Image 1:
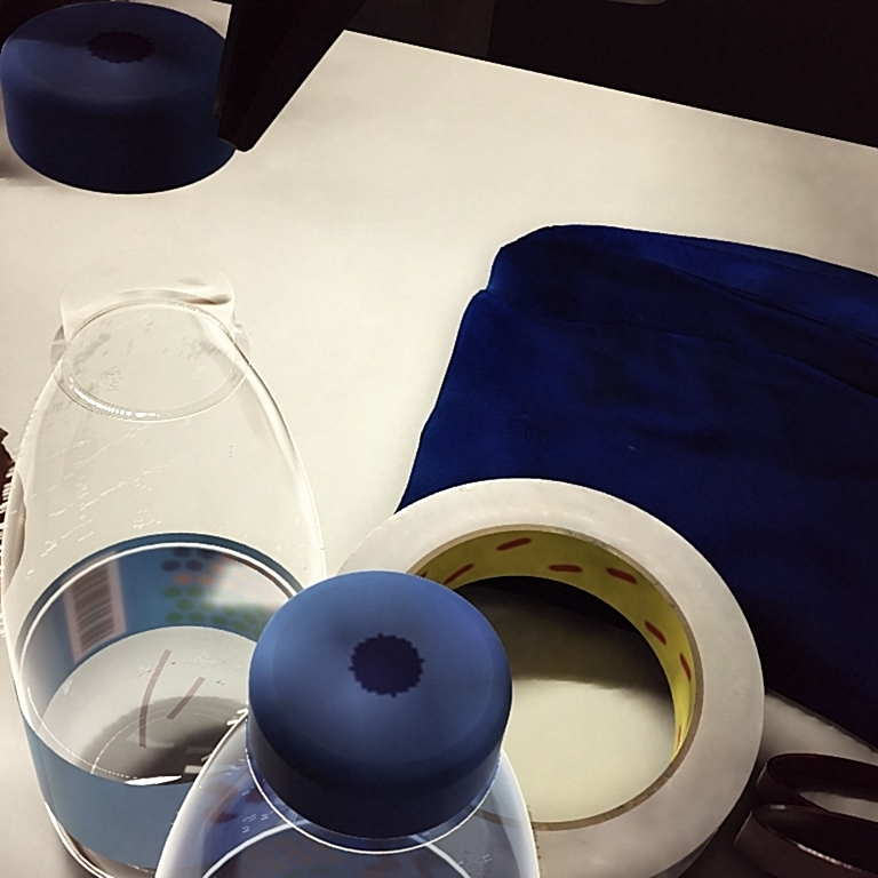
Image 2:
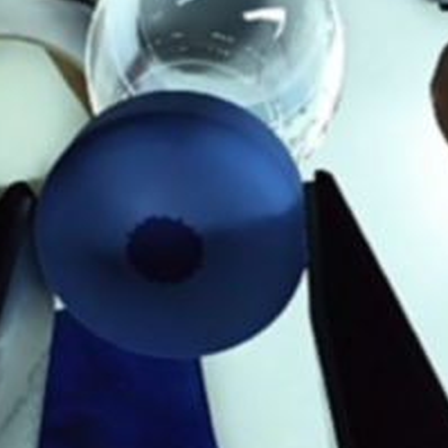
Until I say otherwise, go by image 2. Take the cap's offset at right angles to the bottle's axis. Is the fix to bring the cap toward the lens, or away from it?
Away from the lens, 2 mm.

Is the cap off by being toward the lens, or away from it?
Toward the lens, 2 mm.
